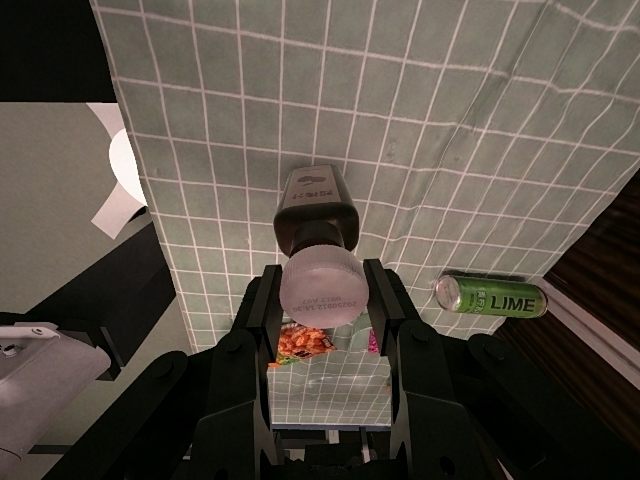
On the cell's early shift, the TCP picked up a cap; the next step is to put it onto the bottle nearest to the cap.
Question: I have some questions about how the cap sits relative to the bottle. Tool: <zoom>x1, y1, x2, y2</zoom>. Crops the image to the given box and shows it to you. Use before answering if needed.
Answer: <zoom>250, 190, 390, 330</zoom>
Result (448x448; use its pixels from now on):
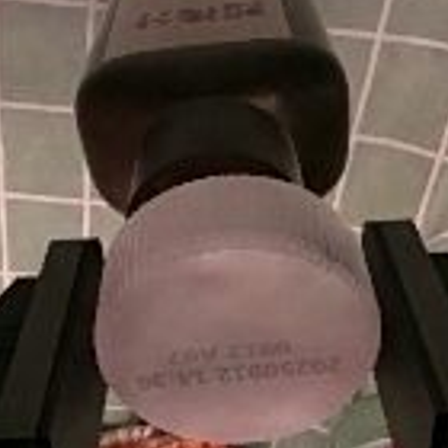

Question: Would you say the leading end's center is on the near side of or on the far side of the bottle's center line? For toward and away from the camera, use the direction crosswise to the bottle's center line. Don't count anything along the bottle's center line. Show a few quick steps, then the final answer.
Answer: Leading end at x=234, y=281, bottle at x=218, y=231
Gap along the axis ≈ 18.7 mm
Pushed straight on, it lands at x=230, y=212
Its miss has a component of 18.5 px to the near side
Scale that way ≈ 4.34 px/mm
Offset = 18.5 / 4.34 = 4.3 mm
Answer: near side
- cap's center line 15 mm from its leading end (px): x=238, y=353
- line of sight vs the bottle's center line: 38°
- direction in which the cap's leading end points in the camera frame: [-0.02, -0.53, 0.85]
